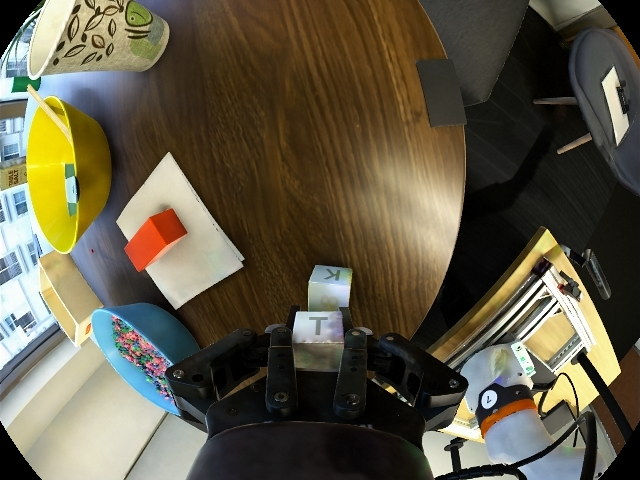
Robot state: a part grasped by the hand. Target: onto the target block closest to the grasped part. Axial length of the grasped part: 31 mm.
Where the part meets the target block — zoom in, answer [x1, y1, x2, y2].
[270, 260, 380, 370]
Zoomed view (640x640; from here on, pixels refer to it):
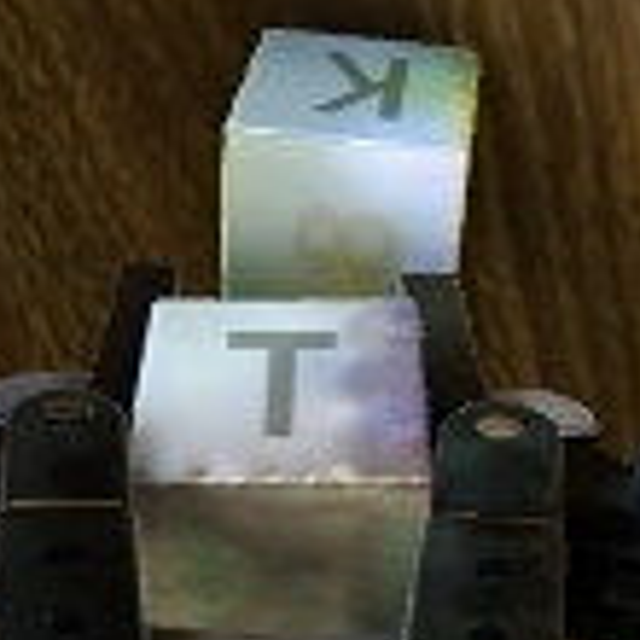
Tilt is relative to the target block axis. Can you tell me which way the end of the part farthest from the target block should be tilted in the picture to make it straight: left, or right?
Left
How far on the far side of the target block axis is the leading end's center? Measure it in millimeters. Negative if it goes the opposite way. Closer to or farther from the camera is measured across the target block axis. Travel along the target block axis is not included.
10
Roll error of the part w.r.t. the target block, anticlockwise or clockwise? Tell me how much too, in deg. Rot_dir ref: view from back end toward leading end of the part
Anticlockwise, 3°
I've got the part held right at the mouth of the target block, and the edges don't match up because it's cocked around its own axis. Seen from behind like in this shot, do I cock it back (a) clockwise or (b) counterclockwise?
a
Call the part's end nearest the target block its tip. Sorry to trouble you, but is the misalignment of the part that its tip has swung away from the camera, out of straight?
Yes
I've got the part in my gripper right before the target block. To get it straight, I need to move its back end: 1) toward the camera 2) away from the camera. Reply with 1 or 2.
2
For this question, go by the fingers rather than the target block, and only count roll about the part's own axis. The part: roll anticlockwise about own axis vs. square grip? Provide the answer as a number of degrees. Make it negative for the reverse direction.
2
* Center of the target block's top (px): [338, 241]
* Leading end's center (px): [286, 398]
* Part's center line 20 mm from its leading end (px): [281, 515]
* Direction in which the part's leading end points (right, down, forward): [0.03, -0.33, 0.95]
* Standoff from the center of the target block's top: 20 mm
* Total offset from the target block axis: 10 mm
